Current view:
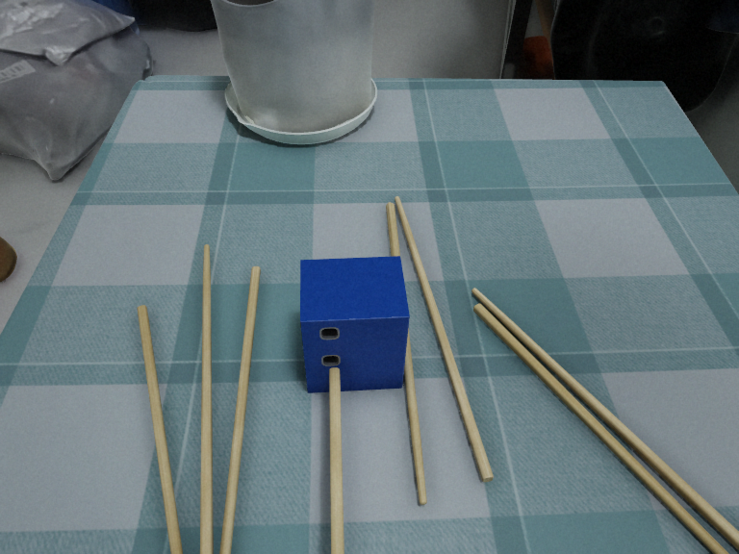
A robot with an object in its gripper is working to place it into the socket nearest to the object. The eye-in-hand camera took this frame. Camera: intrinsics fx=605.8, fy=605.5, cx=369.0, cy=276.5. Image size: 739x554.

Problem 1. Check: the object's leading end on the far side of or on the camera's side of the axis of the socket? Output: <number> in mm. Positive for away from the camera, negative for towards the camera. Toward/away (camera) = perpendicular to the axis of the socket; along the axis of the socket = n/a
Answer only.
+5.1

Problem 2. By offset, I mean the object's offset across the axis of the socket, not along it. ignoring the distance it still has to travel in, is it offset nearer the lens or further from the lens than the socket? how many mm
further from the lens, 5.1 mm

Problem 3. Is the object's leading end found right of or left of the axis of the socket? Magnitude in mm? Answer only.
1.5 mm right

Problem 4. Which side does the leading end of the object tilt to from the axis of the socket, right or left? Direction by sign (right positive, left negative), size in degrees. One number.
+1.0

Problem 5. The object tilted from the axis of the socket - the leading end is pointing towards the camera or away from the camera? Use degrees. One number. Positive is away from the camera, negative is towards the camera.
+6.7

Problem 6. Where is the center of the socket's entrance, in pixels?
[330, 360]

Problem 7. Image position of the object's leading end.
[334, 370]

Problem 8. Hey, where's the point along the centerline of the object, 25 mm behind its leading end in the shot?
[335, 412]

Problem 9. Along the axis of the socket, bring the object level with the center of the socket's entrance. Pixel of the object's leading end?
[334, 366]
